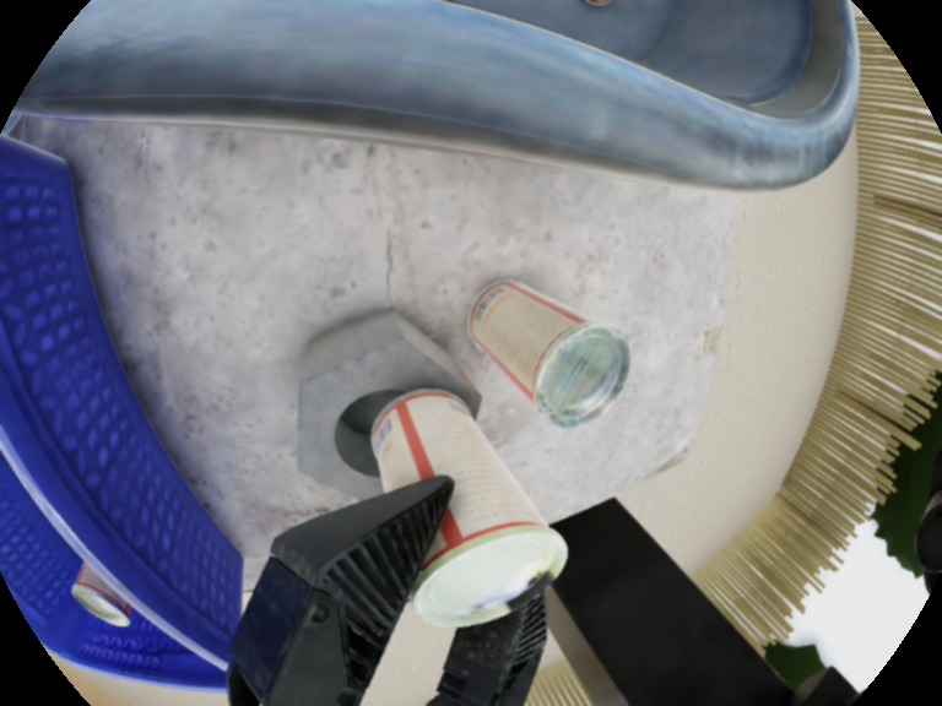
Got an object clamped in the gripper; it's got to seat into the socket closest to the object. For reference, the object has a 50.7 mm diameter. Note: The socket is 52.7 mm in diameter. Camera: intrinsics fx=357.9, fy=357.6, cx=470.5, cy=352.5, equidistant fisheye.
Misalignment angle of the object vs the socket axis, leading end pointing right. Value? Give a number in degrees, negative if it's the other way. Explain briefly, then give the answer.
Leading end at [423, 435]
50 mm back along its center line: [455, 506]
If it were straight, that would be at [453, 509]
The difference has a component of 2.7 px right
At about 2.65 px/mm, that's 2.7 / 2.65 = 1.0 mm
Its rear end leans asin(1.0 / 50) = 1° that way, so its leading end points left
So: -1
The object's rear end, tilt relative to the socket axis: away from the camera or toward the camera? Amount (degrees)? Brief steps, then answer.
Leading end at [423, 435]
50 mm back along its center line: [455, 506]
If it were straight, that would be at [453, 509]
The difference has a component of 1.6 px toward the camera
At about 1.68 px/mm, that's 1.6 / 1.68 = 1.0 mm
Its rear end leans asin(1.0 / 50) = 1° that way, so its leading end points away from the camera
So: toward, 1°
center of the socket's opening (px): [388, 437]
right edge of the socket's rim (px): [439, 422]
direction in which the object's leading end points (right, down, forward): [-0.34, -0.35, 0.87]
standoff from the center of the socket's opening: 4.3 mm
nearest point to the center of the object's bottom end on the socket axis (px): [389, 442]
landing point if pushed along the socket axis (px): [421, 430]
